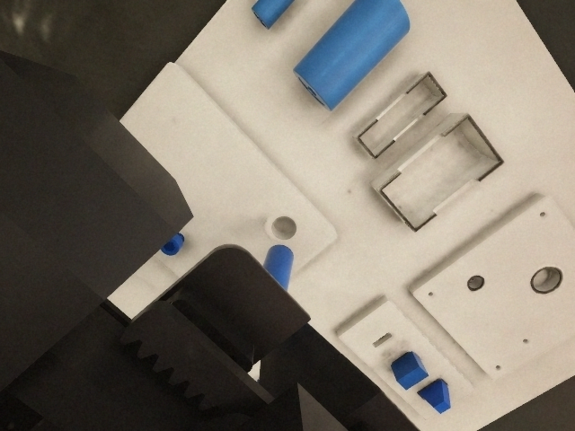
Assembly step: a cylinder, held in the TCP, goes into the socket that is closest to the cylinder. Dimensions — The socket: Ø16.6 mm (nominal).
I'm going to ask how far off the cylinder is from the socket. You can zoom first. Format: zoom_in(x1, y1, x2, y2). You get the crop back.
zoom_in(230, 190, 330, 290)
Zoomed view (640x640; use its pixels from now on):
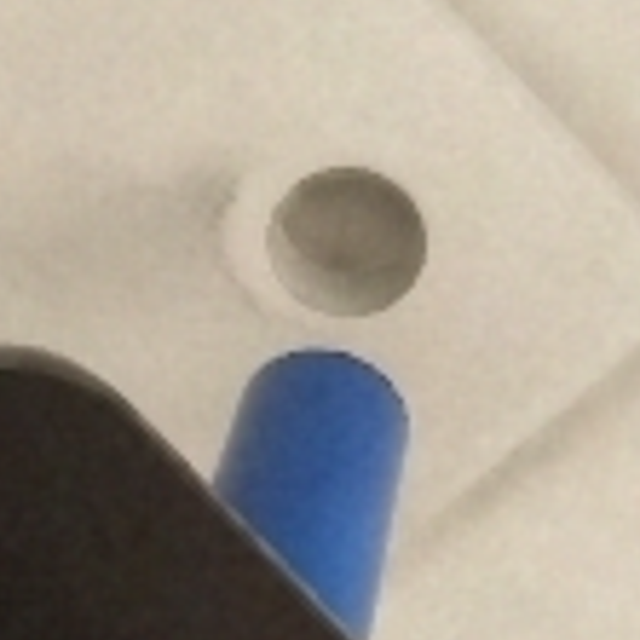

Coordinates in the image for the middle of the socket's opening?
[346, 244]

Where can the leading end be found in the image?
[323, 422]

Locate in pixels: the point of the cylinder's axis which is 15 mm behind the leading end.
[298, 514]

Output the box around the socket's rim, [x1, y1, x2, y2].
[266, 169, 425, 316]

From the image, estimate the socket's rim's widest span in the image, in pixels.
159 px

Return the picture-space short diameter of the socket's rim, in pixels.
148 px

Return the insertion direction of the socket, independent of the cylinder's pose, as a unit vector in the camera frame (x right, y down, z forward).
[0.03, -0.30, 0.95]

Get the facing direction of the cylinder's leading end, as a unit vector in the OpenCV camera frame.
[0.12, -0.40, 0.91]

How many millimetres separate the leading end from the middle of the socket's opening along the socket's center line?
30.7 mm

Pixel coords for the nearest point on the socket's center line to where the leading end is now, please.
[333, 359]

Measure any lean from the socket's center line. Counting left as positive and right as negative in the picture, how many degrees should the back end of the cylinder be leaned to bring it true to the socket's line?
-4.7°

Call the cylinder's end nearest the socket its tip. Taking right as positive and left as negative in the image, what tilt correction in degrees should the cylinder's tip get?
-4.7°

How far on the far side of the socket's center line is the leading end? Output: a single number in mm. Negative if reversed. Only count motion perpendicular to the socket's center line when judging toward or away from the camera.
6.3

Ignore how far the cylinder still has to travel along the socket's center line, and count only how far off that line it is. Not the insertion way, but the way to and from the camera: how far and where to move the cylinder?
6.3 mm closer to the camera

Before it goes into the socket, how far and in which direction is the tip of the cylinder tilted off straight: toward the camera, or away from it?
6.7° toward the camera

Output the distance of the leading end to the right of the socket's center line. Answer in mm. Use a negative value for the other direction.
-0.3
